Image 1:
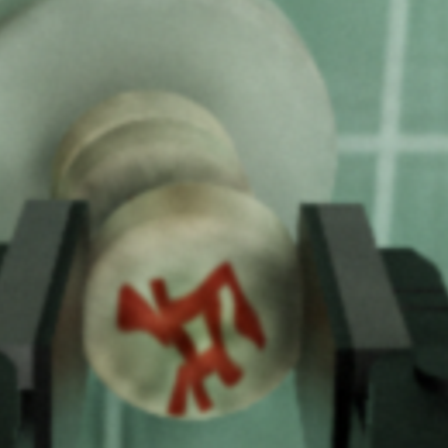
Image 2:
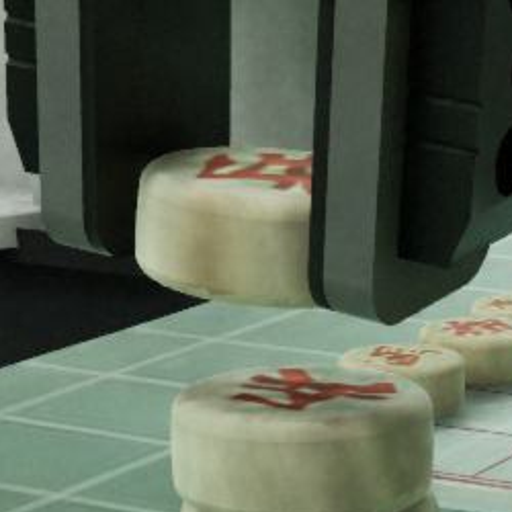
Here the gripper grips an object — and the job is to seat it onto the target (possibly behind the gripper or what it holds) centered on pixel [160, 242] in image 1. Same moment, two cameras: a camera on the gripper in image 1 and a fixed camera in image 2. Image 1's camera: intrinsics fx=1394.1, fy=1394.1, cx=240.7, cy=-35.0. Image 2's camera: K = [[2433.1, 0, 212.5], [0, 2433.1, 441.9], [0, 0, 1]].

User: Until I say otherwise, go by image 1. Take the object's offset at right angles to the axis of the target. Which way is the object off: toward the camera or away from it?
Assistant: Toward the camera, 1.0 mm.
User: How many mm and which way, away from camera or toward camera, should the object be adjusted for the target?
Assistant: 1.0 mm away from the camera.
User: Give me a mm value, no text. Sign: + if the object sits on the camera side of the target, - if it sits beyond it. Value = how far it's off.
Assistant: 1.0
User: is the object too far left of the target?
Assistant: no
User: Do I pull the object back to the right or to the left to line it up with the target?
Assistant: left
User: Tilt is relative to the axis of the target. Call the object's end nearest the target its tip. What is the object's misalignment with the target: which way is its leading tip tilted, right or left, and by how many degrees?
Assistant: Right, 6.7 degrees
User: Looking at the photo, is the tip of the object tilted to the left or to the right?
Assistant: To the right.
